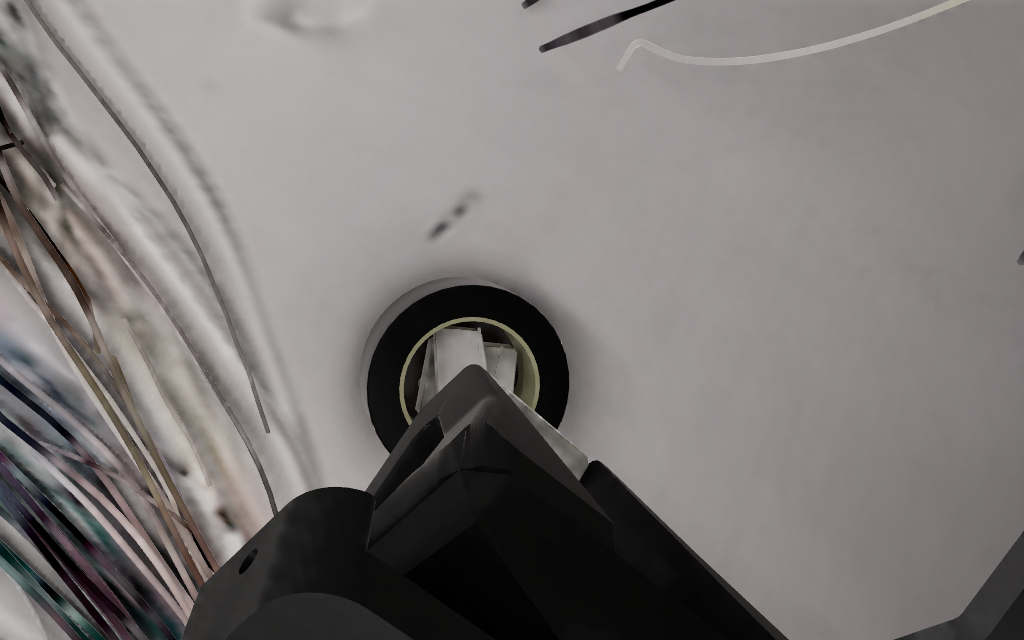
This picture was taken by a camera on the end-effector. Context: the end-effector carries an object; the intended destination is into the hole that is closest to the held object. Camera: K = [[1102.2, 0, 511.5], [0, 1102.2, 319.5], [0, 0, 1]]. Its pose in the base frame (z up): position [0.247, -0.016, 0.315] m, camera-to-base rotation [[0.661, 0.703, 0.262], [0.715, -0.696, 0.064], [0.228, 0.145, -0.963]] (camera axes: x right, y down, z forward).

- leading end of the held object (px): (498, 452)
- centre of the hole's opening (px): (470, 387)
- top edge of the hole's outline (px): (470, 320)
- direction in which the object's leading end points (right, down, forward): [-0.26, -0.19, 0.95]
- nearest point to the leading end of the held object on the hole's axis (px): (579, 503)
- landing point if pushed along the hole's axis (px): (415, 352)
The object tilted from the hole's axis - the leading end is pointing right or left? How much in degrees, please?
2° left
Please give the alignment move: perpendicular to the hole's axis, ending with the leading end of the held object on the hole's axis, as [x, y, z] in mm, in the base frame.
[18.2, 3.9, 0.0]
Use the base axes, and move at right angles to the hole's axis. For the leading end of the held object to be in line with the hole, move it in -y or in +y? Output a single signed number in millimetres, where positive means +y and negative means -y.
3.9
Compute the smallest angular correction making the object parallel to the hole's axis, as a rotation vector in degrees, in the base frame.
[0, -3, 0]
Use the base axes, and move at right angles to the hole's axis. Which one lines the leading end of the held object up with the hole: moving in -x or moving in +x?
+x
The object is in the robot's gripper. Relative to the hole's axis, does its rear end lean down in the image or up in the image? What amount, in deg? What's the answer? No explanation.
3° down
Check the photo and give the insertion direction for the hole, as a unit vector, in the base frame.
[0.00, 0.00, -1.00]
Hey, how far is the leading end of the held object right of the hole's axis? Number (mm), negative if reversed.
-15.2
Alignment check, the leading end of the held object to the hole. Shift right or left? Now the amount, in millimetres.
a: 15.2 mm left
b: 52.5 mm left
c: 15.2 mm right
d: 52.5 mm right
c
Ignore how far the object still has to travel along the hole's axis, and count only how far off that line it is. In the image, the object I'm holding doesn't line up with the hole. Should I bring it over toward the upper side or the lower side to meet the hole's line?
lower
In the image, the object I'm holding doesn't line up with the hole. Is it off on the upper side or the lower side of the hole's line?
upper
